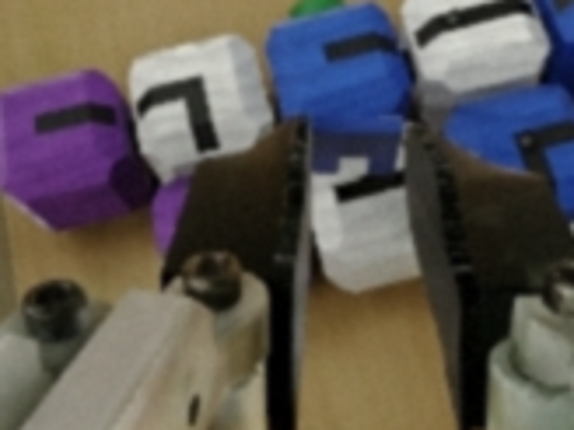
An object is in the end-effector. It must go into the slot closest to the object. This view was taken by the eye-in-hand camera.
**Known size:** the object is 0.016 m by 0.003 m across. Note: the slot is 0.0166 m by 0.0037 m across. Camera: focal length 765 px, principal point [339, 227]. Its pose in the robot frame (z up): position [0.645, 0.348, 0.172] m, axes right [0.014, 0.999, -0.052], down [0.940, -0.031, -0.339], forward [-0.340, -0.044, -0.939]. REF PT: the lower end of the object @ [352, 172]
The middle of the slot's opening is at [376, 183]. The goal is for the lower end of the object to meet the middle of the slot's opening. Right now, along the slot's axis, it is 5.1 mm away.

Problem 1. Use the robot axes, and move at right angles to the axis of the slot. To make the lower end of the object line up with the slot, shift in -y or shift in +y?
+y
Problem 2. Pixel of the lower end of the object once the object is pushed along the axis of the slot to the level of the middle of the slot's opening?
[353, 182]
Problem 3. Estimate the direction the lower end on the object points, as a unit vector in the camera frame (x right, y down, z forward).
[-0.01, 0.30, 0.95]
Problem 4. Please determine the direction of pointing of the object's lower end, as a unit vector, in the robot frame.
[-0.05, -0.06, -1.00]
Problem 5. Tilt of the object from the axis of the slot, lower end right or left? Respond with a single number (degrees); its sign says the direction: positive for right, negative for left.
-4
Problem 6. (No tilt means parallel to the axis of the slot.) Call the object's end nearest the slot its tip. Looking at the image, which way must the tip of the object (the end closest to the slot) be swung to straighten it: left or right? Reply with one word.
right
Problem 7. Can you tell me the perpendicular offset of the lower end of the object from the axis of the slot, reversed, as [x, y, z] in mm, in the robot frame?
[0.3, 4.6, 0.0]
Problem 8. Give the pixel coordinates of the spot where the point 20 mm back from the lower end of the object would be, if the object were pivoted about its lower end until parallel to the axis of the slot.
[348, 124]
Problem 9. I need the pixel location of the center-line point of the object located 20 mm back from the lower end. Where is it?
[356, 129]
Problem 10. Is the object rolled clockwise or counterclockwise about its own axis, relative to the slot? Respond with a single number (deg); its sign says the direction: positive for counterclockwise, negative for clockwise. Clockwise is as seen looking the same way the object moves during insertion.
-14
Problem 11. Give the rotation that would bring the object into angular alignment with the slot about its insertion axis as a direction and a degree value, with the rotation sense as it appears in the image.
anticlockwise 14 deg
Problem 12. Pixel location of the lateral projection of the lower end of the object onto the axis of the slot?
[376, 172]
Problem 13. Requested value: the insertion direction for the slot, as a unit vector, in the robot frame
[0.00, 0.00, -1.00]
